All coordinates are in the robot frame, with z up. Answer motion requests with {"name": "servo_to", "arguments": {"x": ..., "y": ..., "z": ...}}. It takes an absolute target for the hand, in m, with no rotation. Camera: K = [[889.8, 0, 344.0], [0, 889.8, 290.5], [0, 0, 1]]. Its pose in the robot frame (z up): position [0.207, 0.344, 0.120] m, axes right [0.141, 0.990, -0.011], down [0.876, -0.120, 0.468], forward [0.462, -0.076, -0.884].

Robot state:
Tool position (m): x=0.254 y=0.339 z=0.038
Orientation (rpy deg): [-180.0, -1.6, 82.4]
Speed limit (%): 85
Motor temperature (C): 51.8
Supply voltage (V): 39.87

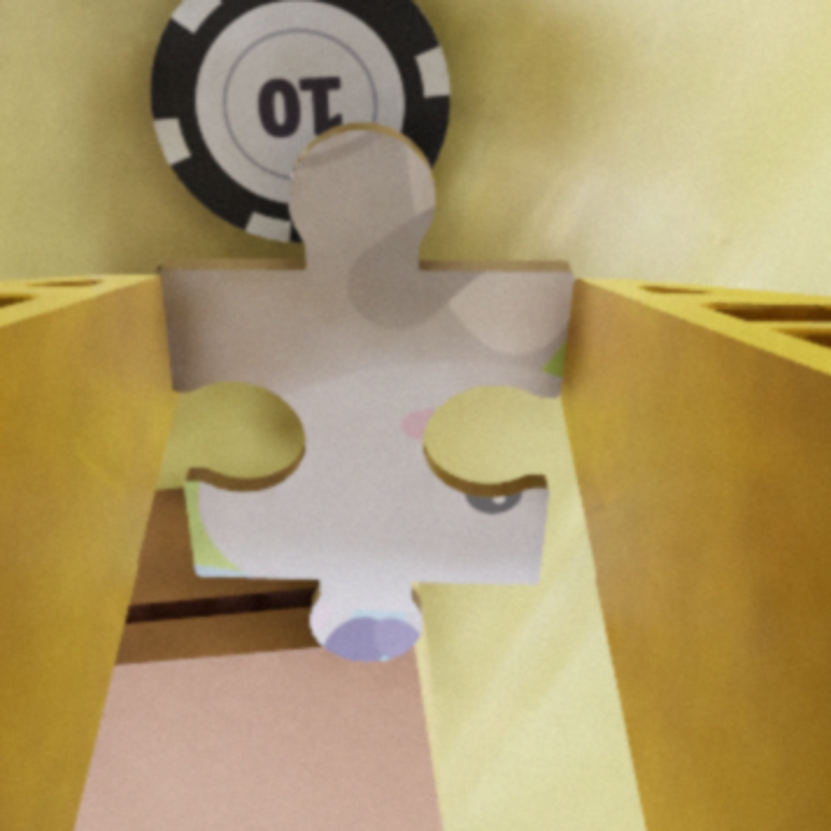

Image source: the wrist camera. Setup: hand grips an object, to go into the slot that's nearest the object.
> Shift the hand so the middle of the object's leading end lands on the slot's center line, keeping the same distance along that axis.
{"name": "servo_to", "arguments": {"x": 0.254, "y": 0.315, "z": 0.026}}
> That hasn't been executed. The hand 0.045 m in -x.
{"name": "servo_to", "arguments": {"x": 0.209, "y": 0.339, "z": 0.038}}
